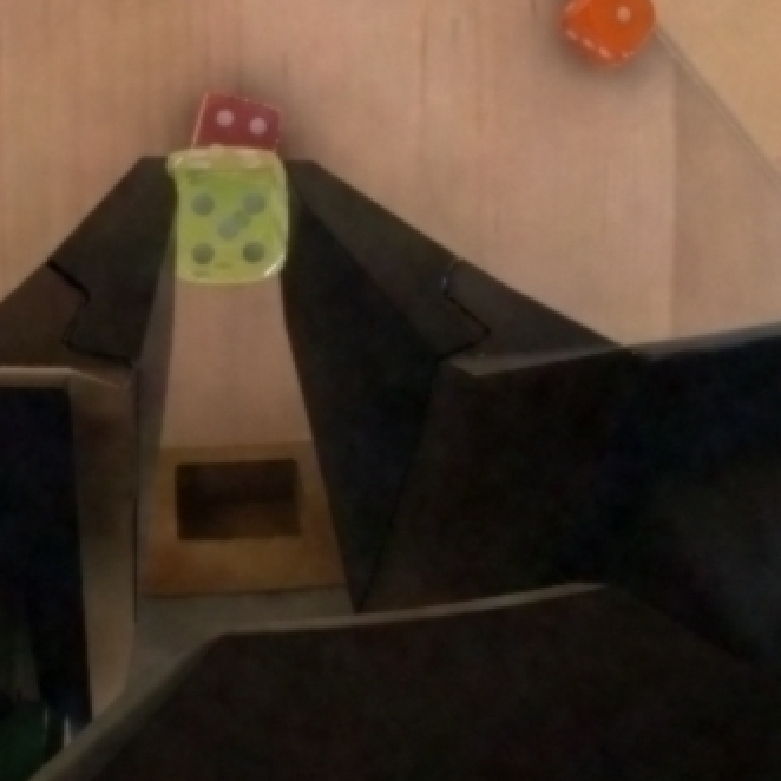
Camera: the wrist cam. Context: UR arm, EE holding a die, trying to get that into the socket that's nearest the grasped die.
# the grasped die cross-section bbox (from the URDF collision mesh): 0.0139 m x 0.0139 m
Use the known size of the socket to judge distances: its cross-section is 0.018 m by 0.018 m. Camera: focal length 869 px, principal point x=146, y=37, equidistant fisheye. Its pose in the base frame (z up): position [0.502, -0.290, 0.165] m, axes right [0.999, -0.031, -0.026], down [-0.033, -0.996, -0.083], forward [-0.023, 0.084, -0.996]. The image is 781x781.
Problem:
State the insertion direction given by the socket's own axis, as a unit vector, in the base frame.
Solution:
[0.00, -0.98, -0.22]

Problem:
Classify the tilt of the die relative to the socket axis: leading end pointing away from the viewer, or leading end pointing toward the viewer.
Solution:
Toward

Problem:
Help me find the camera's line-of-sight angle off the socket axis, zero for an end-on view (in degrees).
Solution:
52°

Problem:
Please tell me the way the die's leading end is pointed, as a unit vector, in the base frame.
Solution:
[-0.02, -0.99, -0.16]

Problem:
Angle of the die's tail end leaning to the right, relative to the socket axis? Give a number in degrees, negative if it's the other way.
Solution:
+1

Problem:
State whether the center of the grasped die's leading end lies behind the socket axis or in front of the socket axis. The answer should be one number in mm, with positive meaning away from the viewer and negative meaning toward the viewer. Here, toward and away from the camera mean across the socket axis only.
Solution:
+2.5

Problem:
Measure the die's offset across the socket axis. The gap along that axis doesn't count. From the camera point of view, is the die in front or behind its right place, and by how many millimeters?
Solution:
Behind, 2.5 mm

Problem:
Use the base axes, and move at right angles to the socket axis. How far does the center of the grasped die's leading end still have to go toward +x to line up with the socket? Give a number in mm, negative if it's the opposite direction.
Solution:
+2.1

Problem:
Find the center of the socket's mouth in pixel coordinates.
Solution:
x=240, y=497

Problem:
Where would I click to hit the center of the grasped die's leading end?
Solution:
x=223, y=265

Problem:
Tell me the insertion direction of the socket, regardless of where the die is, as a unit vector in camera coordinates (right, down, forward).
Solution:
[0.04, 0.99, 0.14]

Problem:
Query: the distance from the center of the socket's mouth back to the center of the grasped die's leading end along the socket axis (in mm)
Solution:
35.1 mm

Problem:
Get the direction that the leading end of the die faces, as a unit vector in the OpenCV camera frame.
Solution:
[0.02, 1.00, 0.08]

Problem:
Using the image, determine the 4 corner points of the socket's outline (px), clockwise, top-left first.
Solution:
x=174, y=463, x=296, y=457, x=314, y=533, x=176, y=541

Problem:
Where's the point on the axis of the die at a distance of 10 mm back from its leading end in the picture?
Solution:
x=223, y=188

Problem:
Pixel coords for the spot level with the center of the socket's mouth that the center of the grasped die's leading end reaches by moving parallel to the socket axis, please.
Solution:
x=224, y=487

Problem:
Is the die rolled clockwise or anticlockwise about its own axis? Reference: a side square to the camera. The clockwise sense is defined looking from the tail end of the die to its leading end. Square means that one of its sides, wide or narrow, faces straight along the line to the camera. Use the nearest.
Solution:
Anticlockwise

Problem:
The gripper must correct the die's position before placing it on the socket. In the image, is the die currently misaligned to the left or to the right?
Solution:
To the left

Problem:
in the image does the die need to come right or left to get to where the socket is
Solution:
right
